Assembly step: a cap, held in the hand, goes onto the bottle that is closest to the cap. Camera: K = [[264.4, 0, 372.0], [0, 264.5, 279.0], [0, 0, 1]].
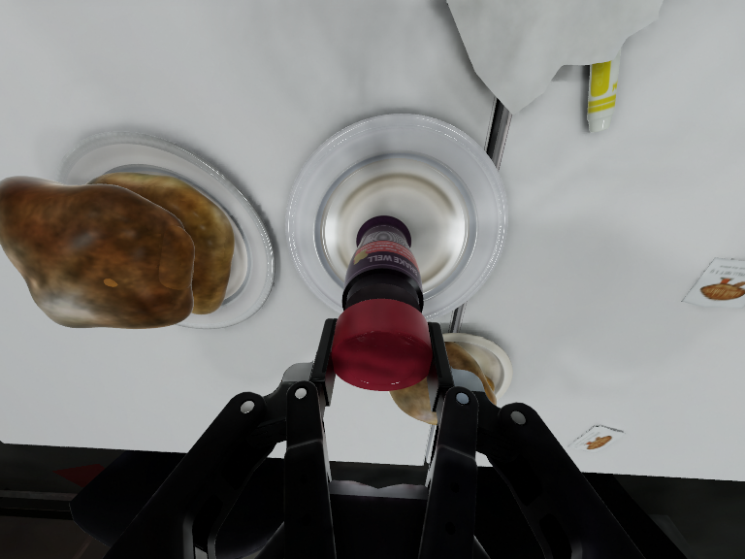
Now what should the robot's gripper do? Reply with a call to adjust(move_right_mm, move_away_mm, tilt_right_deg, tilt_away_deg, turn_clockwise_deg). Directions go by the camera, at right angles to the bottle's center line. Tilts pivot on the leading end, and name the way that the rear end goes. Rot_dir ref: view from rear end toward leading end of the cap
adjust(0.3, -5.1, -1, -9, 0)
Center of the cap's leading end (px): [381, 331]
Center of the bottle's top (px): [382, 316]
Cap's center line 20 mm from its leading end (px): [381, 364]
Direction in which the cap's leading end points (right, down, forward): [0.03, -0.63, 0.78]
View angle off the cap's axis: 50°
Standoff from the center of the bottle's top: 0.66 cm
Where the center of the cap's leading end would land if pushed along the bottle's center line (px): [381, 323]
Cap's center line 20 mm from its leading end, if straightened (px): [381, 360]
